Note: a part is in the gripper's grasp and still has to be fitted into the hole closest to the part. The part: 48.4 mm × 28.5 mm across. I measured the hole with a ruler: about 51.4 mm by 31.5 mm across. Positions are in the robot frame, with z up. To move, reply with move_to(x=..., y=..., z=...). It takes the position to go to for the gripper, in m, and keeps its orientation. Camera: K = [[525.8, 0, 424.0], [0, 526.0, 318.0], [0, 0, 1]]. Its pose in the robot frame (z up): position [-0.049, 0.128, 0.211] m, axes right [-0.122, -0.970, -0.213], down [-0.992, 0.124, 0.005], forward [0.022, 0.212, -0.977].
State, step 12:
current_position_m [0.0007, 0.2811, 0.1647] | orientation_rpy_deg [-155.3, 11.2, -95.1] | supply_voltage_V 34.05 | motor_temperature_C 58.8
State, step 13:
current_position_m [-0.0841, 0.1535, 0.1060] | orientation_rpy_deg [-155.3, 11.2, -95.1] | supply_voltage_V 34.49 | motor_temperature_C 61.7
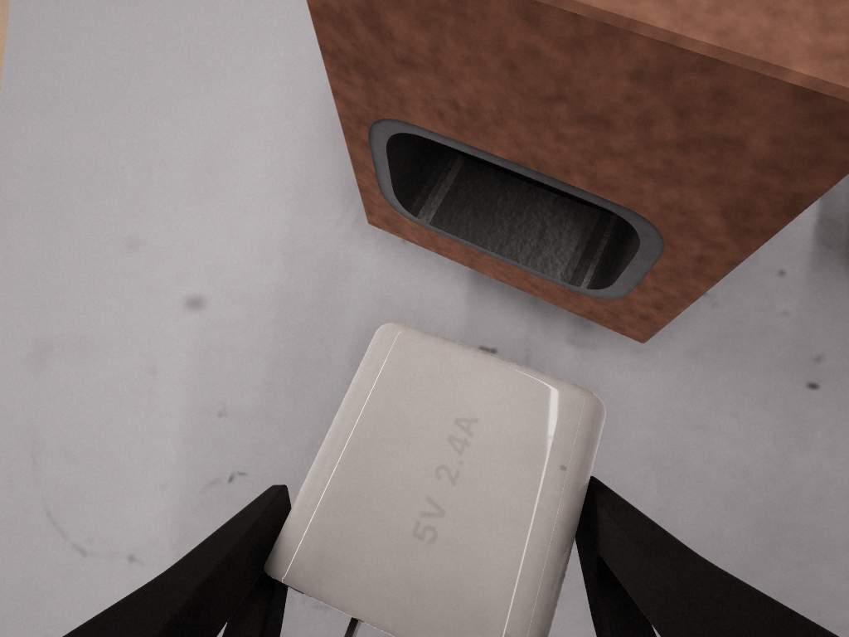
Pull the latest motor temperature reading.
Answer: 61.7 C

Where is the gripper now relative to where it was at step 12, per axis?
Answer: [-0.0848, -0.1276, -0.0587]
